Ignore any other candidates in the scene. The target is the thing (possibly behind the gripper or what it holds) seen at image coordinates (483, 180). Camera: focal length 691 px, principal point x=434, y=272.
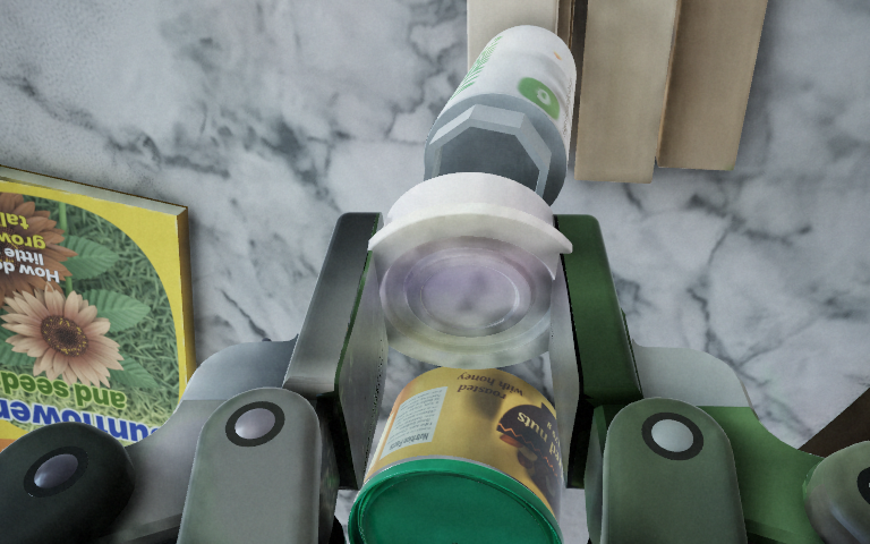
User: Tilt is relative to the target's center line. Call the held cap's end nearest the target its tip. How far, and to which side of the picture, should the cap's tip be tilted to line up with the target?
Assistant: 12° to the right
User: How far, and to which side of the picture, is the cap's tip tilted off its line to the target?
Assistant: 12° to the left
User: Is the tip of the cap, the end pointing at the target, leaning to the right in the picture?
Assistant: No
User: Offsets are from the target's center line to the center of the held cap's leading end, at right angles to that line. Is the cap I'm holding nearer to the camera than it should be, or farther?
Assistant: It's farther than it should be.
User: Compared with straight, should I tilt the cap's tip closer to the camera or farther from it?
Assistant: Farther from the camera.
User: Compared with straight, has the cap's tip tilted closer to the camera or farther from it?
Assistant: Closer to the camera.
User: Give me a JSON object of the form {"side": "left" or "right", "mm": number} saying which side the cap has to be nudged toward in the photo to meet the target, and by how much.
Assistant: {"side": "left", "mm": 1.5}
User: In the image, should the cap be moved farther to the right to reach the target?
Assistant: No
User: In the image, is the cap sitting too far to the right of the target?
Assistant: Yes
